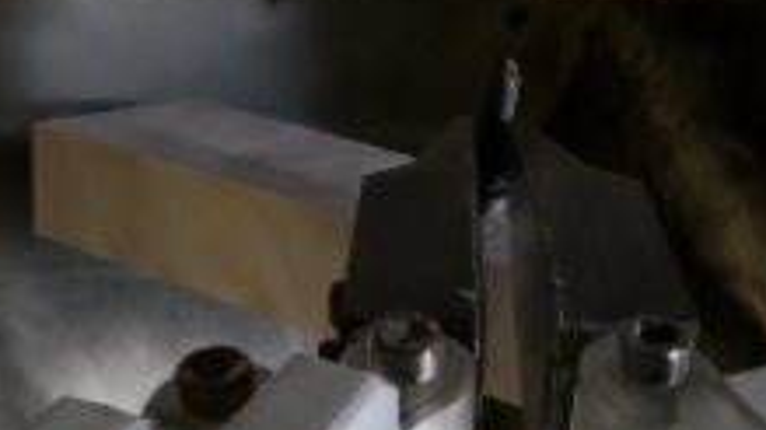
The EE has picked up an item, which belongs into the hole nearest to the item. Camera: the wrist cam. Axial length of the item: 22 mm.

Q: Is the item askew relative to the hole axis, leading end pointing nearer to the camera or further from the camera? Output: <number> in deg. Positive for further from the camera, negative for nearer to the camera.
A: 8.6

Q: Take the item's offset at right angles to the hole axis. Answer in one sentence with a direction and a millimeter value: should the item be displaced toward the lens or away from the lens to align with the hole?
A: It should be displaced 6 mm away from the lens.

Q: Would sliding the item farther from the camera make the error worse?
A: No
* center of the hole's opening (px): (462, 222)
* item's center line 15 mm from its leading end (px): (498, 106)
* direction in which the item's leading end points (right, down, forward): [-0.14, 0.85, 0.50]
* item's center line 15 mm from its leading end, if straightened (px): (498, 102)
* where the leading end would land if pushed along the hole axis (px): (474, 237)
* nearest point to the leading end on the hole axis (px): (468, 191)
